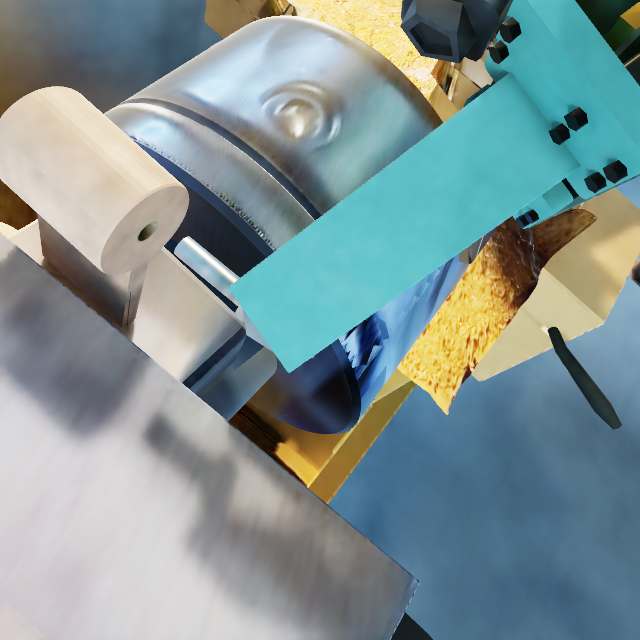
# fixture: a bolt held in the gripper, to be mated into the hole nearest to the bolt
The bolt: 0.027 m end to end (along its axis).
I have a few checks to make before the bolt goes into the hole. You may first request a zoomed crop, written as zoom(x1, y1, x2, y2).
zoom(50, 160, 240, 350)
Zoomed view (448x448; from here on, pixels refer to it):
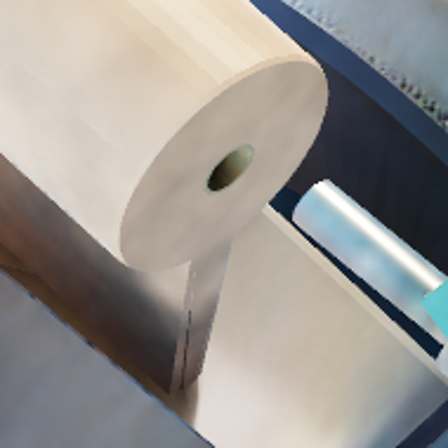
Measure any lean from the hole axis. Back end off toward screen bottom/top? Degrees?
Toward screen top, 3°
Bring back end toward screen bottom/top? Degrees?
Toward screen bottom, 3°
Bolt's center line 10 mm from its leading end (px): (382,259)
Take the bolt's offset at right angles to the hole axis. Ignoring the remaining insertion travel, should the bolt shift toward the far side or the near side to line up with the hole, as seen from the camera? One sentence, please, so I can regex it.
It should shift toward the far side.
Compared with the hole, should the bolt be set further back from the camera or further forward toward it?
Further back
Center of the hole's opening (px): (229,169)
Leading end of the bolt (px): (311,201)
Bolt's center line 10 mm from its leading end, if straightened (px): (379,262)
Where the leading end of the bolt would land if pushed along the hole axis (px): (229,127)
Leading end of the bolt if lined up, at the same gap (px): (307,239)
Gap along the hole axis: 12.2 mm
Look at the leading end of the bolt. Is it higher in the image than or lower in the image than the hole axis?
Higher
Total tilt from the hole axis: 3 deg
